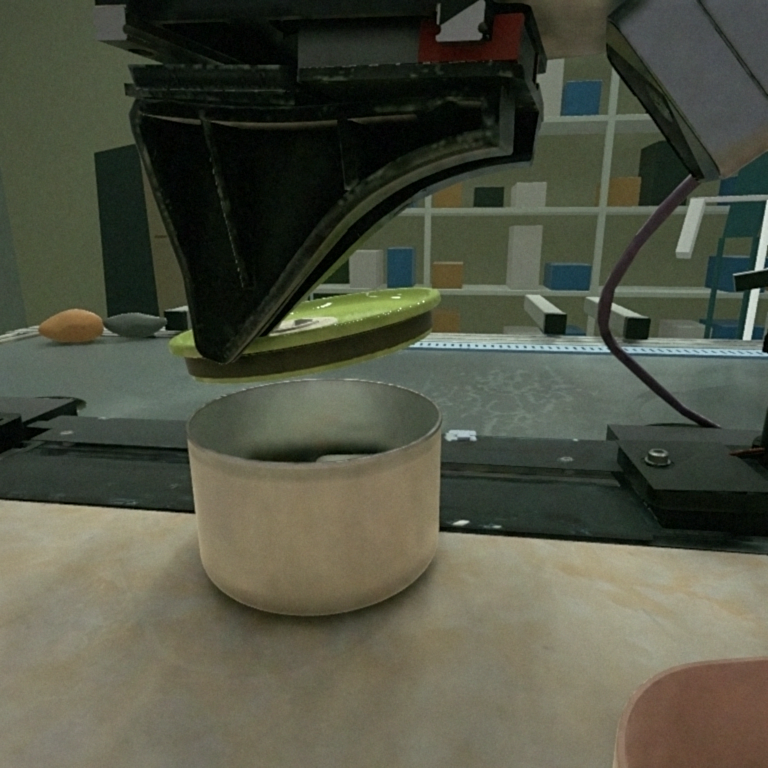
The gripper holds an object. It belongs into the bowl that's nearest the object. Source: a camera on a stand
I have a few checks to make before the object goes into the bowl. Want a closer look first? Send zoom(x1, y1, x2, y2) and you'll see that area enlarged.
zoom(70, 170, 520, 620)
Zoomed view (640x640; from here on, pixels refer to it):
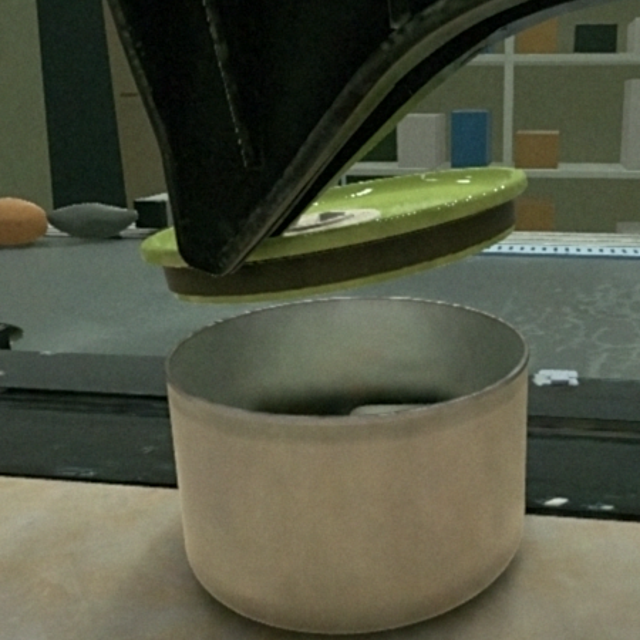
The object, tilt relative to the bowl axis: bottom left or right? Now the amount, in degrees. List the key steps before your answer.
Bottom at (347, 253)
10 mm back along its center line: (340, 222)
If it were straight, that would be at (345, 221)
The difference has a component of 5.4 px left
At about 3.25 px/mm, that's 5.4 / 3.25 = 1.7 mm
Its back end leans asin(1.7 / 10) = 10° that way, so its bottom points right
=> right, 10°
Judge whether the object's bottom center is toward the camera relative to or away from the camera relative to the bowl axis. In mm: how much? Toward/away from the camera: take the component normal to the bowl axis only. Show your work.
Bottom at (347, 253), bowl at (351, 347)
Gap along the axis ≈ 30.8 mm
Pushed straight in, it lands at (350, 346)
Its miss has a component of 0.5 px away from the camera
Scale that way ≈ 0.97 px/mm
Offset = 0.5 / 0.97 = 0.5 mm
=> away, 0.5 mm
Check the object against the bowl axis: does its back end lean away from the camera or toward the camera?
away
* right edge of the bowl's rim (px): (520, 340)
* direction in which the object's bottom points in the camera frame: [0.17, 0.95, 0.25]
